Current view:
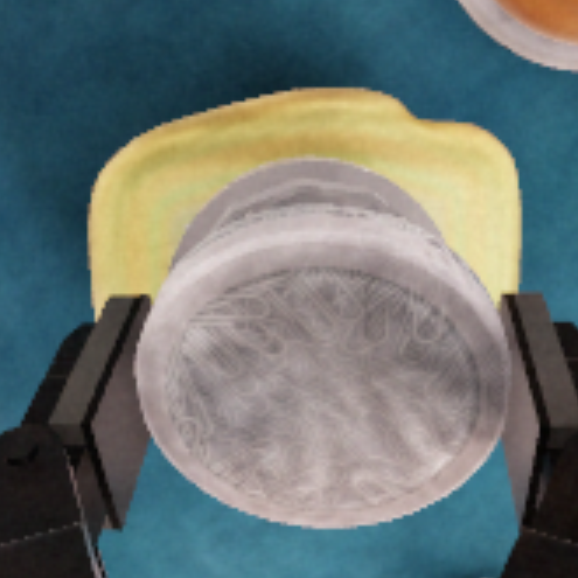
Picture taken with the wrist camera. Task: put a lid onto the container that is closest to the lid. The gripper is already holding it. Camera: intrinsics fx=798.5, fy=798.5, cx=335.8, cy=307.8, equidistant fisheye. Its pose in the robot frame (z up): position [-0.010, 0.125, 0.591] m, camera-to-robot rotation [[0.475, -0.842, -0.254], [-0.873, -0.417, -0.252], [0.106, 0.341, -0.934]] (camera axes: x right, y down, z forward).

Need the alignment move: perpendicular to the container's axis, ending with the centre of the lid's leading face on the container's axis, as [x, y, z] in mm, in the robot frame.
[-0.4, -0.9, 0.0]

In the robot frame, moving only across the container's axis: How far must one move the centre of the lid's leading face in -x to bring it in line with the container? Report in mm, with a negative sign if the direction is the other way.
0.4

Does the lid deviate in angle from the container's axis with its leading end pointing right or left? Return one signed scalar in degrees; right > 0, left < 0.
10

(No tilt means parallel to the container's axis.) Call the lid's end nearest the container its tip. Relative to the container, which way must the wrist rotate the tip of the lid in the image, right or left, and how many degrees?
Left, 10 degrees

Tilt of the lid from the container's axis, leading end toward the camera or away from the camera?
Toward

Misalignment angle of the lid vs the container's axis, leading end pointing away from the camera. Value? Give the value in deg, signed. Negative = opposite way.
-11

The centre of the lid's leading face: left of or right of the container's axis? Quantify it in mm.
0.4 mm left

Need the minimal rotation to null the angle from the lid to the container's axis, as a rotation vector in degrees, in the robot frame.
[1, 15, 0]

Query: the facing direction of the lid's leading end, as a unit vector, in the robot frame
[0.26, -0.01, -0.97]
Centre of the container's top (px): (316, 321)
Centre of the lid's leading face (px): (324, 368)
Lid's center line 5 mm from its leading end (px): (323, 386)
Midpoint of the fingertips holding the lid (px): (324, 342)
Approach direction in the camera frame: [-0.11, -0.34, 0.93]
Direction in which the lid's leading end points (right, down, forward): [0.03, -0.54, 0.84]
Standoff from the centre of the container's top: 24.4 mm
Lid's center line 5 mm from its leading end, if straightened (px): (327, 380)
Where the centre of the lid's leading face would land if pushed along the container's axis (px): (313, 318)
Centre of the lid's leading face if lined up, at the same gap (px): (328, 372)
